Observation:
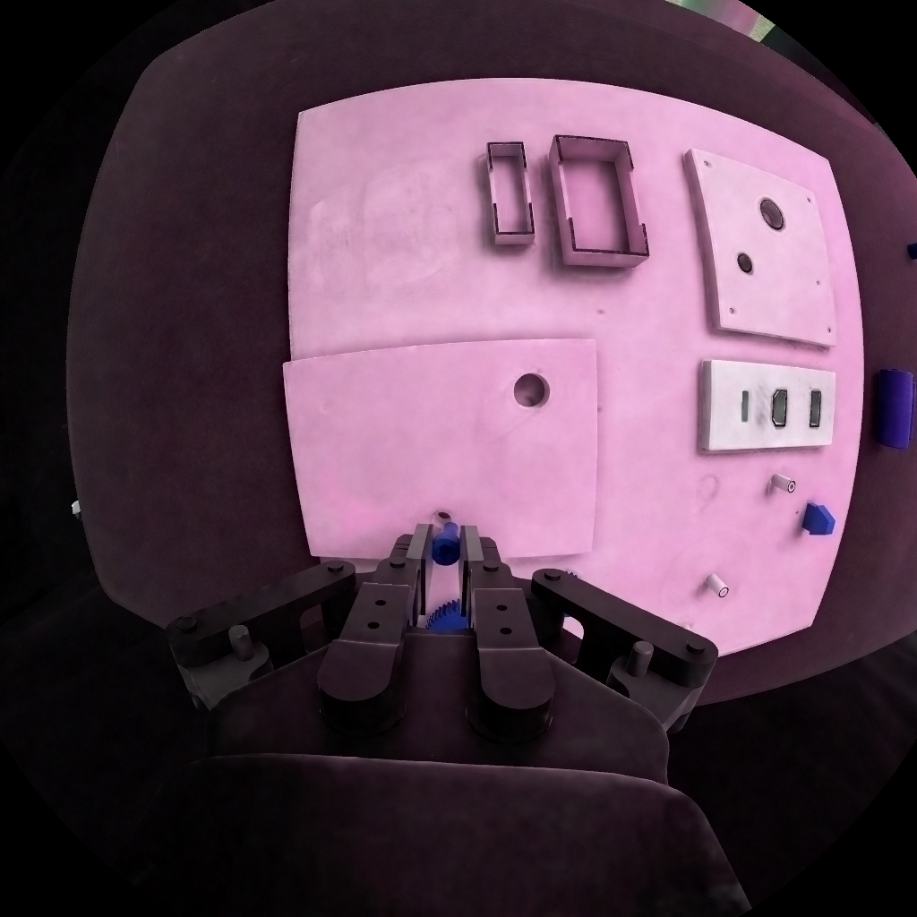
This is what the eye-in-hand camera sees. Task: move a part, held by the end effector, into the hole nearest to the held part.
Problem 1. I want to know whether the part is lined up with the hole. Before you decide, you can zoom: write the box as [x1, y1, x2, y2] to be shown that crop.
[410, 490, 510, 590]
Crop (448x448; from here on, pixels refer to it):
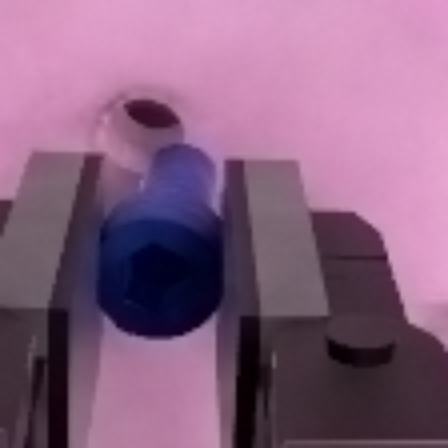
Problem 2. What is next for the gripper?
Tilt the part's rear end 3 deg to the far side, pivoting on its leading end. Shift the part 5.0 mm left and 1.0 mm to the near side. Then guide it straight in.
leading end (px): (181, 176)
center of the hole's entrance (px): (144, 137)
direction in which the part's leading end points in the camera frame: [0.07, -0.17, 0.98]
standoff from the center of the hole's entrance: 5.3 mm
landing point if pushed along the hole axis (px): (186, 157)
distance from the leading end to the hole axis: 5.1 mm
